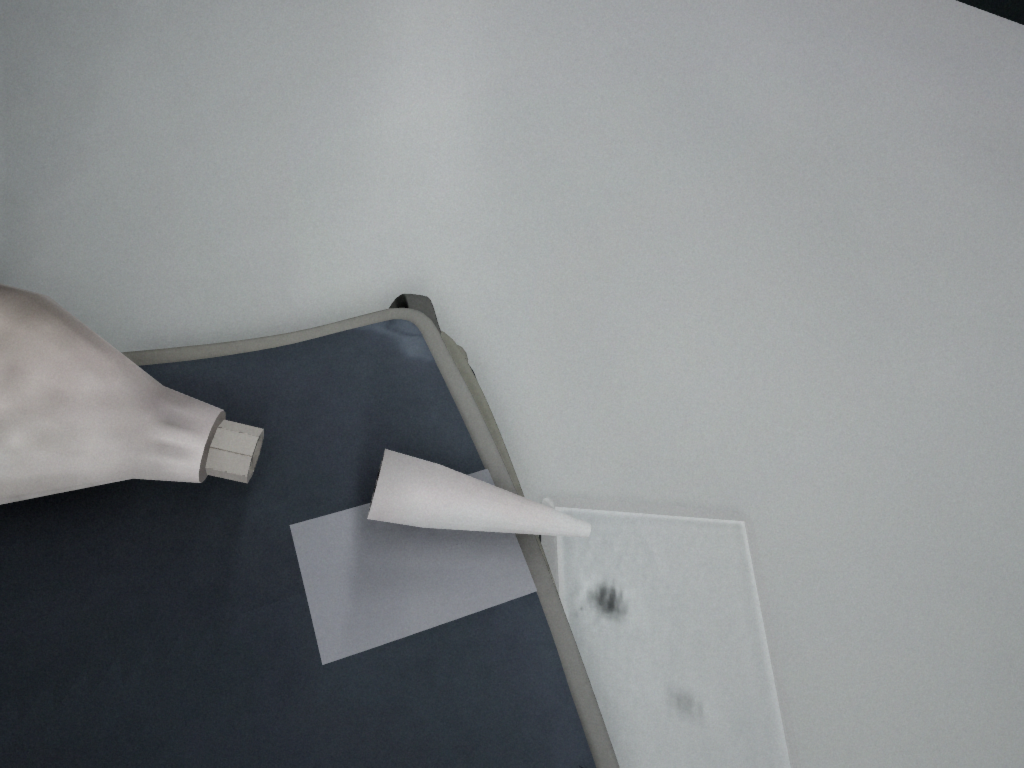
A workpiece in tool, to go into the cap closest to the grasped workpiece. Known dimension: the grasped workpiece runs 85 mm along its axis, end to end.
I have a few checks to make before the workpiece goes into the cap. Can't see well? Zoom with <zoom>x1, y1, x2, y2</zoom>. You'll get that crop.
<zoom>30, 288, 510, 768</zoom>
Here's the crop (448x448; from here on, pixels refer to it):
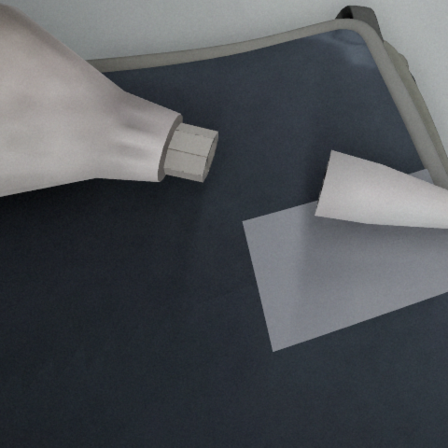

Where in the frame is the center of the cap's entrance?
(323, 182)

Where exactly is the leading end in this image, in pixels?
(210, 156)

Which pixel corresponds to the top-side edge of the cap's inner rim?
(330, 154)

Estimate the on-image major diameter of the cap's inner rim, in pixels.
57 px

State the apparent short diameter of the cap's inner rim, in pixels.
1 px

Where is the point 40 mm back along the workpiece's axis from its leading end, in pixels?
(17, 113)

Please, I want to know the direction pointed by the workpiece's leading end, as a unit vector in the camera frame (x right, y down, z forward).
[0.94, 0.26, 0.23]

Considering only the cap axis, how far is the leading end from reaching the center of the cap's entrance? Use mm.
26.1 mm

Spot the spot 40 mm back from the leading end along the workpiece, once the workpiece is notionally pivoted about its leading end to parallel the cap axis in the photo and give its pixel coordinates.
(20, 114)

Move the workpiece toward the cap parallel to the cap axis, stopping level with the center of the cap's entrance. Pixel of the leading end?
(323, 181)

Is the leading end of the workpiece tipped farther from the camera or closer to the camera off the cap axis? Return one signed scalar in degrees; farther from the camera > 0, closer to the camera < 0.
+2

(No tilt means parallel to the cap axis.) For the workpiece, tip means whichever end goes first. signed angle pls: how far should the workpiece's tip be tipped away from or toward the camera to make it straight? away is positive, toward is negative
-2°

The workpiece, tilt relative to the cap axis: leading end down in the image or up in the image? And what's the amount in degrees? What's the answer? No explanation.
0°
